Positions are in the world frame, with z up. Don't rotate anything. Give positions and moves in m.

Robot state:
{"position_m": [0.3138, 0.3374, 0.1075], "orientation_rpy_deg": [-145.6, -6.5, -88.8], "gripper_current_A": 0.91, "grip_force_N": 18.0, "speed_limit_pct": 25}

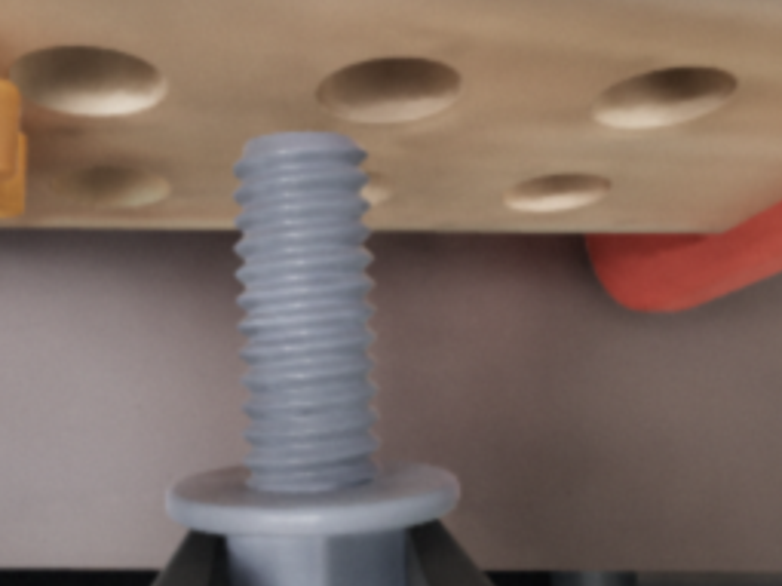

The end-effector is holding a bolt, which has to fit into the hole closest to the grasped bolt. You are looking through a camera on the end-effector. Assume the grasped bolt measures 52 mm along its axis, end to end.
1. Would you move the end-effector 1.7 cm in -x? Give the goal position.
[0.2968, 0.3374, 0.1075]
